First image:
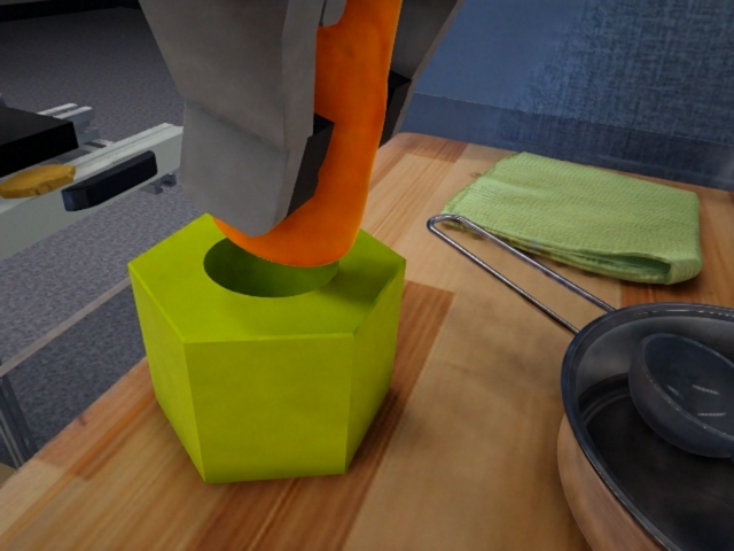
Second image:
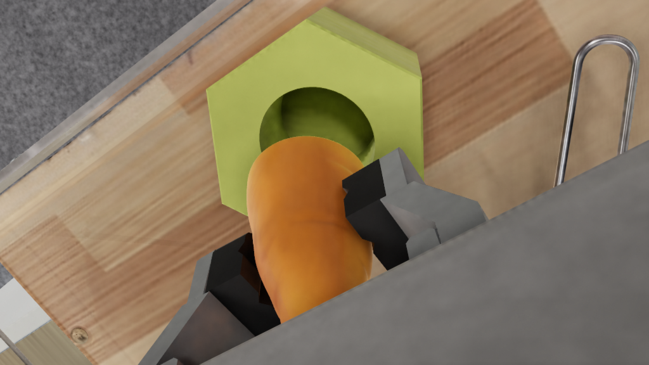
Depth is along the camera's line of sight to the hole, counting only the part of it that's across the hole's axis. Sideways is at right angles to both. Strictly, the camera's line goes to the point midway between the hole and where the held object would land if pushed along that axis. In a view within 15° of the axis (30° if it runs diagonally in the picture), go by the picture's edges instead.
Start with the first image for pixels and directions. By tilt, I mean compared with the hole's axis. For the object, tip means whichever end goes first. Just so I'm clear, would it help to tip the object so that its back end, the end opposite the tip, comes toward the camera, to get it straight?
No
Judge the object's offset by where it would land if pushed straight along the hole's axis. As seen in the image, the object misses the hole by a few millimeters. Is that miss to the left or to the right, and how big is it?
To the right, 2.9 mm
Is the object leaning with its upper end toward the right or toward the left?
Its upper end is leaning toward the right.
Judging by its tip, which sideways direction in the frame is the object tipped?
Left
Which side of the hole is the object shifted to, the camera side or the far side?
The camera side, 6.9 mm.
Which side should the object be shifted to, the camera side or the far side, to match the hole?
The far side, 6.9 mm.
